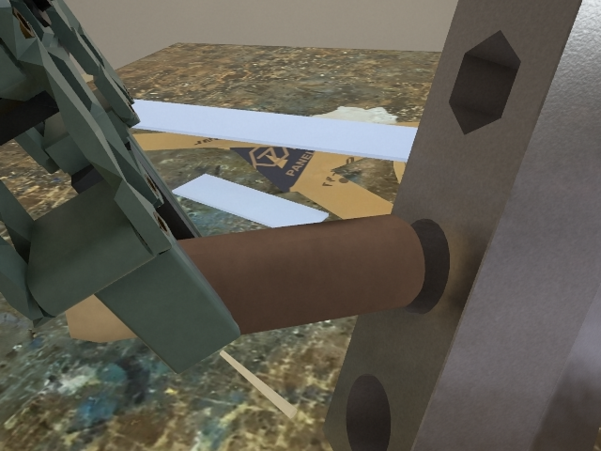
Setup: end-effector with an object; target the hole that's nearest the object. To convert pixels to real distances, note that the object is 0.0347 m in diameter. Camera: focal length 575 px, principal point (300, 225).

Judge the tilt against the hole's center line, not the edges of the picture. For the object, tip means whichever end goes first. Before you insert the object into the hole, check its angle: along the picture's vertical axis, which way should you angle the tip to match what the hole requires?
Down
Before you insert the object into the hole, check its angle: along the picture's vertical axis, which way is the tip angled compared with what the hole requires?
Up
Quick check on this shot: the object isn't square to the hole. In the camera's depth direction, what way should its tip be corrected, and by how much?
Away from the camera, 3°
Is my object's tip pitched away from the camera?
No.
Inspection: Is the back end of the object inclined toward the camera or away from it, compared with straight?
The back end is inclined 3° away from the camera.
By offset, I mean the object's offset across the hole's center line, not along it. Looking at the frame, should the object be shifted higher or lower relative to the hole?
Lower
